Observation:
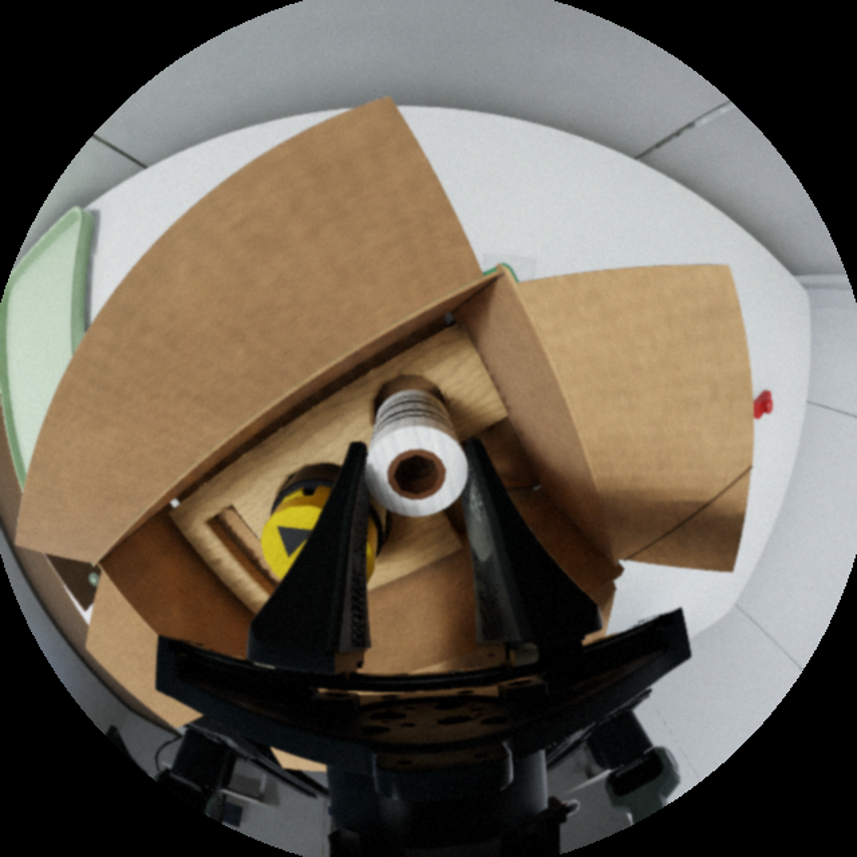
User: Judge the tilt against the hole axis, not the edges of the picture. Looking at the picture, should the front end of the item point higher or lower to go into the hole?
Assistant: lower
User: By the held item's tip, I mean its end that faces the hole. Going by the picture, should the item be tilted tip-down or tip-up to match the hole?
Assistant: tip-down
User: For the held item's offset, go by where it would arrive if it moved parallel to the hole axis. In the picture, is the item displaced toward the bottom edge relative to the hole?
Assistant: Yes
